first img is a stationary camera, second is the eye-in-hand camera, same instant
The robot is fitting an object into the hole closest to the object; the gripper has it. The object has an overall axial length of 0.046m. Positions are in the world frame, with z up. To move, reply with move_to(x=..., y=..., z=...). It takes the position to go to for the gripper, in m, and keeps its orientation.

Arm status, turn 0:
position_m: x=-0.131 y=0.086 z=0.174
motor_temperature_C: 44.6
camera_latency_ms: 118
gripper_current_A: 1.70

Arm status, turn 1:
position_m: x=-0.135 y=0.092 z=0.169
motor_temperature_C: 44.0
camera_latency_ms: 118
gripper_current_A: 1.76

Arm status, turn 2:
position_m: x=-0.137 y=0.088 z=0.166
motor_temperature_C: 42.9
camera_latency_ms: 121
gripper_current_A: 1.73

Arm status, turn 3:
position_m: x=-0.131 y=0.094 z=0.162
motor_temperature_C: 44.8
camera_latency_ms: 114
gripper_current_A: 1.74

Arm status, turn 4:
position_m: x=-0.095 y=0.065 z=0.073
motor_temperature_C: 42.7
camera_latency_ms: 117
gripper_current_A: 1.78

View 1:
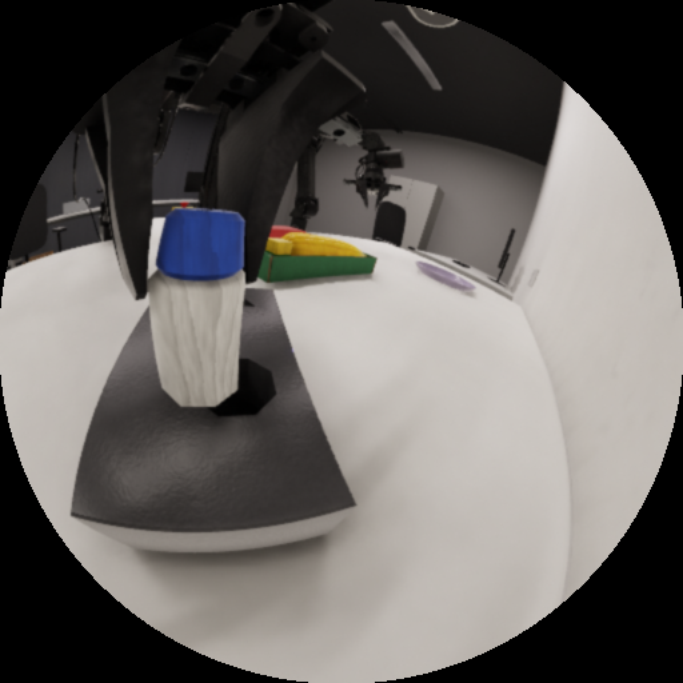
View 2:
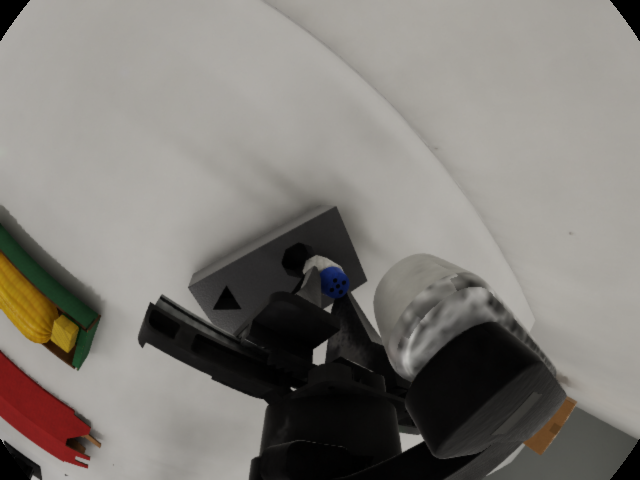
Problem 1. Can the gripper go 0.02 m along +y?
move_to(x=-0.095, y=0.085, z=0.073)
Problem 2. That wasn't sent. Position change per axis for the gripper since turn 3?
x=0.036 y=-0.029 z=-0.089
